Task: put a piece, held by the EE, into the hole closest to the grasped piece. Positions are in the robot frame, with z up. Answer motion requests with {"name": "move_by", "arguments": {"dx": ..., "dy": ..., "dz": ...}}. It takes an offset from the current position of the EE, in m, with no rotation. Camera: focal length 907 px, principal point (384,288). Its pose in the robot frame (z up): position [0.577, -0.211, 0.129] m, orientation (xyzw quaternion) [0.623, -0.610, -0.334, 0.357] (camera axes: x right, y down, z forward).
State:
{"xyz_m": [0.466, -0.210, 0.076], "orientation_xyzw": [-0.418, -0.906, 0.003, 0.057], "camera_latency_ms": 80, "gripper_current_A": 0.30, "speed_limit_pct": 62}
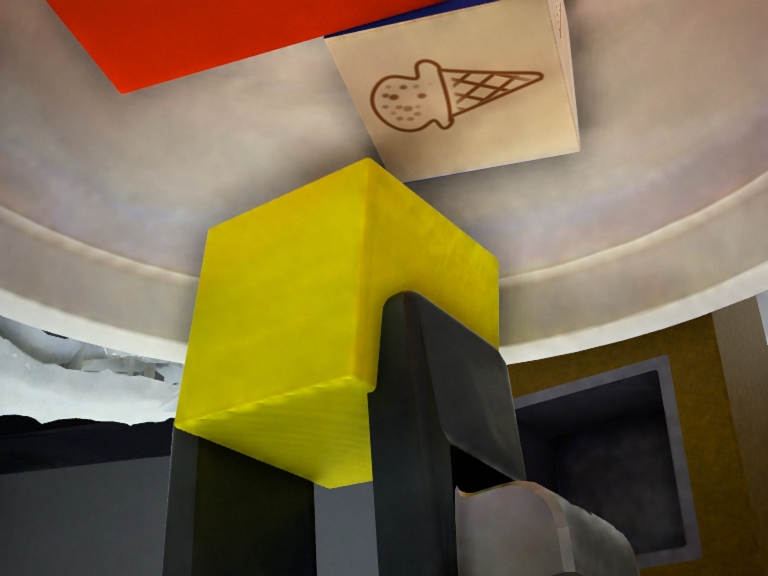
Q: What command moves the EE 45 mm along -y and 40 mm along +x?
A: {"name": "move_by", "arguments": {"dx": 0.040, "dy": -0.045, "dz": 0.000}}
